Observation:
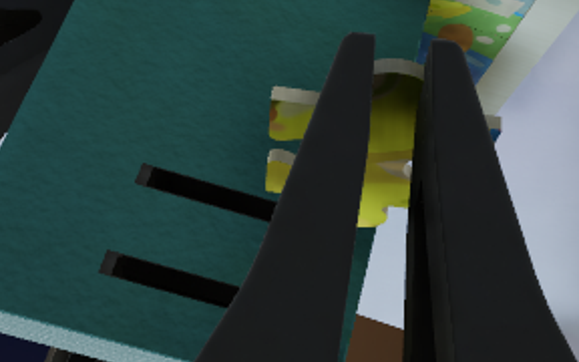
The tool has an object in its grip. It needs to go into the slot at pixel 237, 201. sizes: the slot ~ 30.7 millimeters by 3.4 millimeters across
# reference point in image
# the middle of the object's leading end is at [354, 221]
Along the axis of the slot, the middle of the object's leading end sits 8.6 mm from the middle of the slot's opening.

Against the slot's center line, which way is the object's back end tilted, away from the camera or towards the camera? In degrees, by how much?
Away, 2.4°
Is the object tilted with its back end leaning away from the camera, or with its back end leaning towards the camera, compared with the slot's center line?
Away
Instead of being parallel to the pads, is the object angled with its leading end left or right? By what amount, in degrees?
Left, 3.1°
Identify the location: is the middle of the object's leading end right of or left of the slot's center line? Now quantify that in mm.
Right, 19.1 mm
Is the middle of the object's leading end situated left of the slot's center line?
No
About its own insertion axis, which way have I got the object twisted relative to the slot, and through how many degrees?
Counterclockwise, through 7.7 degrees.
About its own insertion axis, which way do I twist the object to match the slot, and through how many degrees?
Clockwise, through 7.7 degrees.
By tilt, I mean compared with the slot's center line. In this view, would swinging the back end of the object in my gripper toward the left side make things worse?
Yes
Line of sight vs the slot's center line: 17.4°
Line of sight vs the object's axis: 21.2°
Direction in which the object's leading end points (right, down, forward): [-0.15, 0.55, 0.82]
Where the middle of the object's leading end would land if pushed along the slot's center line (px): [345, 235]
